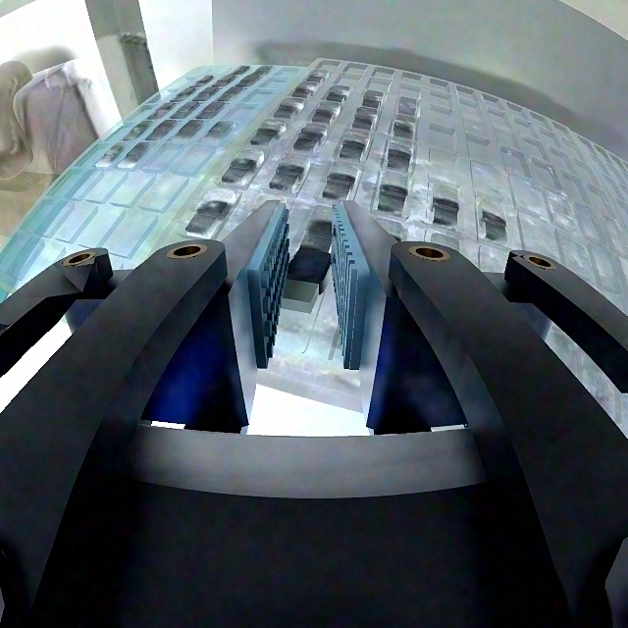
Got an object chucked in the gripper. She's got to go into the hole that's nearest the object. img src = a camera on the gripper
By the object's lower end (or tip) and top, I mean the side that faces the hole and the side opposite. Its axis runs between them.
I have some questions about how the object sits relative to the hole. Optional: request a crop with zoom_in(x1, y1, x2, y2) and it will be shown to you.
zoom_in(180, 190, 380, 390)
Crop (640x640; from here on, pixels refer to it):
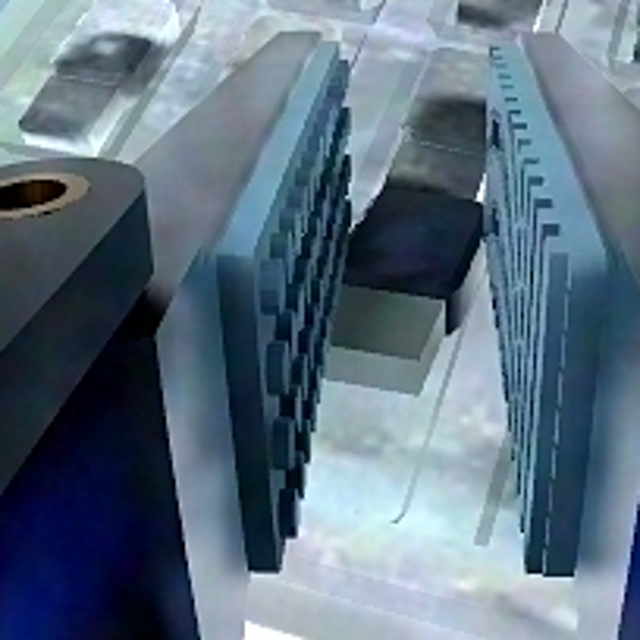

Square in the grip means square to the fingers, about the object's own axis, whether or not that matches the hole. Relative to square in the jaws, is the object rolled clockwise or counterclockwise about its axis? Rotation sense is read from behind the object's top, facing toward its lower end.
clockwise

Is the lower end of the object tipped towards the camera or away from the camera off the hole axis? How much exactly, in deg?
towards, 20 deg

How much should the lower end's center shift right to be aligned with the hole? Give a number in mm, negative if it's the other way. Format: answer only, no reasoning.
-4.5

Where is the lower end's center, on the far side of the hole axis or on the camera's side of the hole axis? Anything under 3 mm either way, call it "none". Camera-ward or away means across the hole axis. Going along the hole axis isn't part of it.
none

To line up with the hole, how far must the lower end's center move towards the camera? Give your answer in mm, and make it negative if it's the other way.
+2.1
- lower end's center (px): (401, 311)
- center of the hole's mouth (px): (364, 366)
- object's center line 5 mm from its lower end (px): (401, 273)
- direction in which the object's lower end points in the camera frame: [0.00, 0.75, 0.66]
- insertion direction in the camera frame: [-0.01, 0.49, 0.87]
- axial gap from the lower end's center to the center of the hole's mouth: 7.7 mm
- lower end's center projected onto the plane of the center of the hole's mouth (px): (402, 348)
